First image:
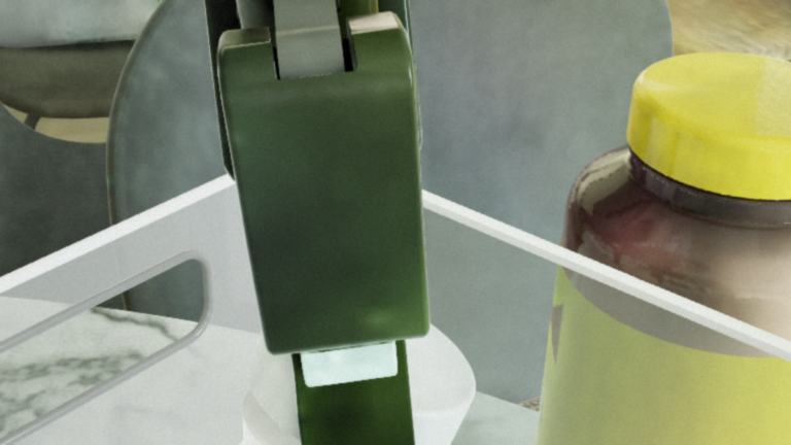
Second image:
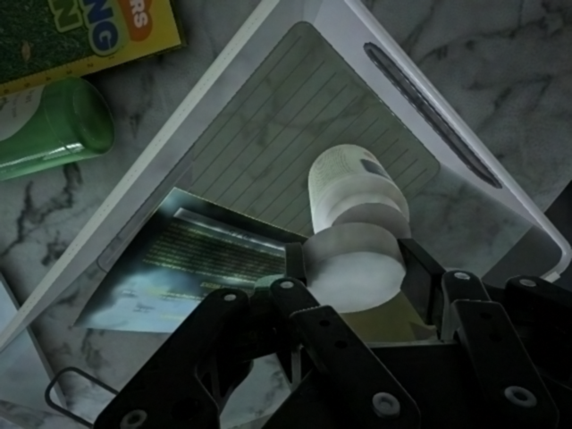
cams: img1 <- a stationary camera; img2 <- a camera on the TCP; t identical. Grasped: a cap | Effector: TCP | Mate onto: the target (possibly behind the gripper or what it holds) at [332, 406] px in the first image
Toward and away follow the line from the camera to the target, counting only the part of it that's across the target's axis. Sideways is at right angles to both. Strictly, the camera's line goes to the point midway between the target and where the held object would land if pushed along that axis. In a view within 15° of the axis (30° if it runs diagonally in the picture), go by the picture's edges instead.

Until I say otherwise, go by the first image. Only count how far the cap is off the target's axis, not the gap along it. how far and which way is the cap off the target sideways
4 mm right

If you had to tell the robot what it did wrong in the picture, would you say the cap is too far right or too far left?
I'd say it's too far right.

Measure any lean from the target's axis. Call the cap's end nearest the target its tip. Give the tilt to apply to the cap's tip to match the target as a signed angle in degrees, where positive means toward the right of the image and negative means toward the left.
+19.9°

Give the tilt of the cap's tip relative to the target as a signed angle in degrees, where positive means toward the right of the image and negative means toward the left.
-19.9°

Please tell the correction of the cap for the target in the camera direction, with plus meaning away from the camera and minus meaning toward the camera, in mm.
+11 mm

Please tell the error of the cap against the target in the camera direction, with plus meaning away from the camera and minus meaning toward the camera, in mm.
-11 mm

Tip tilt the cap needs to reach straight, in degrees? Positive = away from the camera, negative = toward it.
+4.4°

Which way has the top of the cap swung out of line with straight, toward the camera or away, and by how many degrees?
Away from the camera, 4.4°
